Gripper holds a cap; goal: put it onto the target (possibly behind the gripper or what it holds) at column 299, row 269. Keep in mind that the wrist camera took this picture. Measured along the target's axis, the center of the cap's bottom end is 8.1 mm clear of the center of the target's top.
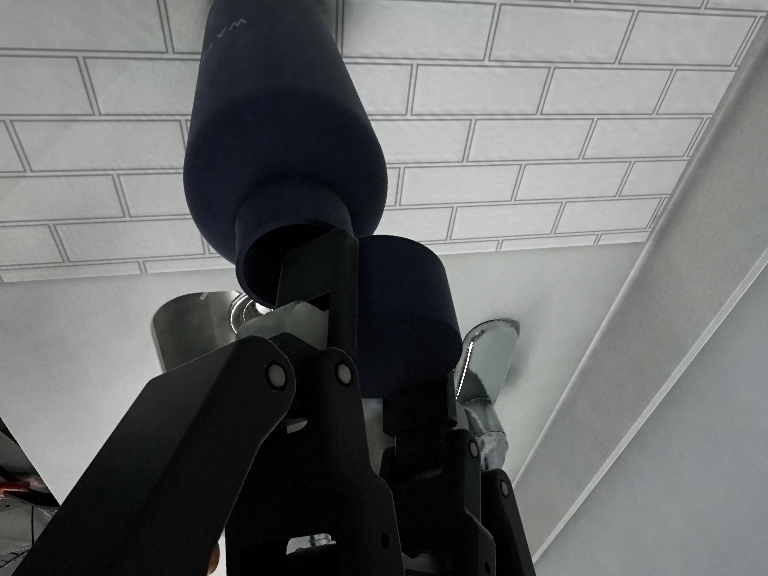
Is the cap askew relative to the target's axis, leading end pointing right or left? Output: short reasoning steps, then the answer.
Leading end at [374, 285]
20 mm back along its center line: [381, 341]
If it were straight, that would be at [389, 334]
The difference has a component of 8.4 px left
At about 3.71 px/mm, that's 8.4 / 3.71 = 2.3 mm
Its tail end leans asin(2.3 / 20) = 7° that way, so its leading end points right
Answer: Right
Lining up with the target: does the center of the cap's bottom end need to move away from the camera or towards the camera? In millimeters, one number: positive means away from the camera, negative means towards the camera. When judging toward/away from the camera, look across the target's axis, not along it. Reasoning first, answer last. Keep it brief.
Leading end at [374, 285], target at [299, 269]
Gap along the axis ≈ 8.1 mm
Pushed straight on, it lands at [369, 268]
Its miss has a component of 13.0 px away from the camera
Scale that way ≈ 2.52 px/mm
Offset = 13.0 / 2.52 = 5.2 mm
Answer: -5.2
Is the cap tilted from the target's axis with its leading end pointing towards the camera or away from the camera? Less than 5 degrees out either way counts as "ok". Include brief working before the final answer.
If it were straight, the cap would be seen about 43° from end-on
It's seen about 50° from end-on
Its tail end leans 50 - 43 = 7° away from the camera, so its leading end points towards the camera
Answer: Towards
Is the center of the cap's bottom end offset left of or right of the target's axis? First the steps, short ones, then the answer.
Leading end at [374, 285], target at [299, 269]
Gap along the axis ≈ 8.1 mm
Pushed straight on, it lands at [369, 268]
Its miss has a component of 68.9 px right
Scale that way ≈ 3.32 px/mm
Offset = 68.9 / 3.32 = 20.8 mm
Answer: Right
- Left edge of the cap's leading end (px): [303, 294]
